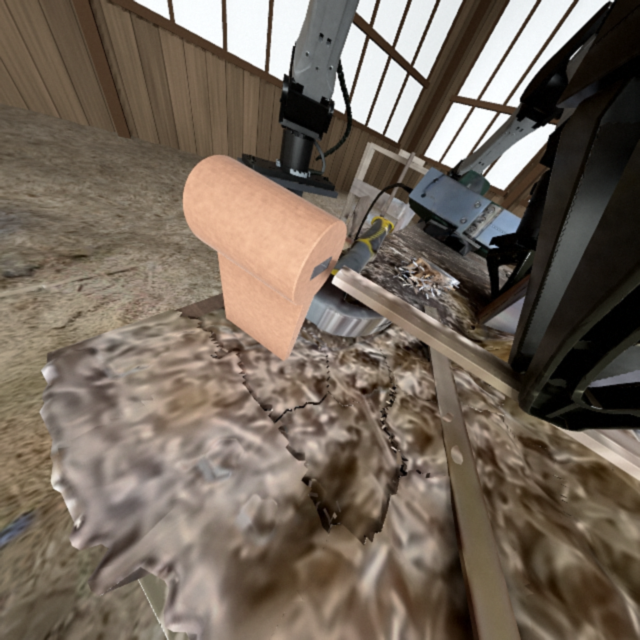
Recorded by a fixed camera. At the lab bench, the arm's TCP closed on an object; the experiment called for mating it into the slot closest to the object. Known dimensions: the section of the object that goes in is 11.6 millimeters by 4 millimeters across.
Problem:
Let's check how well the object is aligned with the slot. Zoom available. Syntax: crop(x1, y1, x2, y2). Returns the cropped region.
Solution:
crop(290, 220, 430, 360)
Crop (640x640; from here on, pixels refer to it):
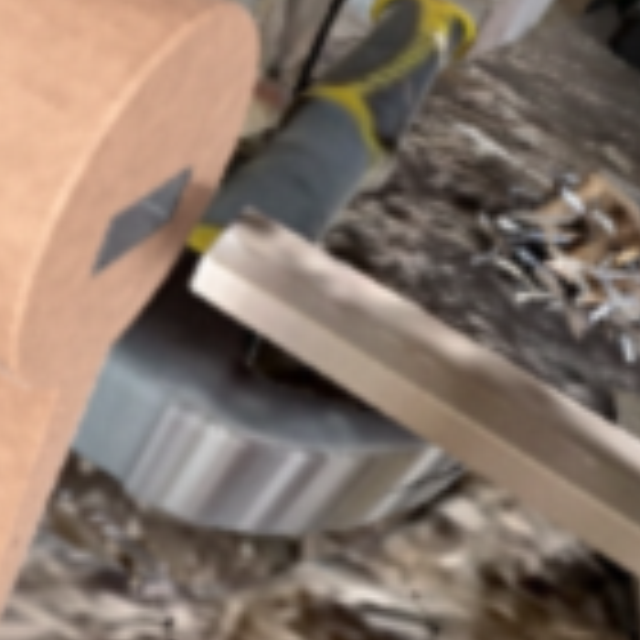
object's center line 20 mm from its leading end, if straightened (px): (410, 365)
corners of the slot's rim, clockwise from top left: (117, 218), (185, 173), (167, 220), (99, 268)

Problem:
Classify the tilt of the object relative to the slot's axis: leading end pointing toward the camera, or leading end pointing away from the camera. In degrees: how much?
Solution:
toward, 1°
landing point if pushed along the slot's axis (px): (150, 202)
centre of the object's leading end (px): (215, 243)
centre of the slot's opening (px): (144, 219)
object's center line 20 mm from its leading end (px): (410, 363)
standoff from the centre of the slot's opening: 7.0 mm

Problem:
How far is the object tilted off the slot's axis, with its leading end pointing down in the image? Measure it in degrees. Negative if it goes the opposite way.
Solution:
0
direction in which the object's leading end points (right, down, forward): [-0.82, -0.55, 0.13]
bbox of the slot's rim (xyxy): [99, 173, 185, 268]
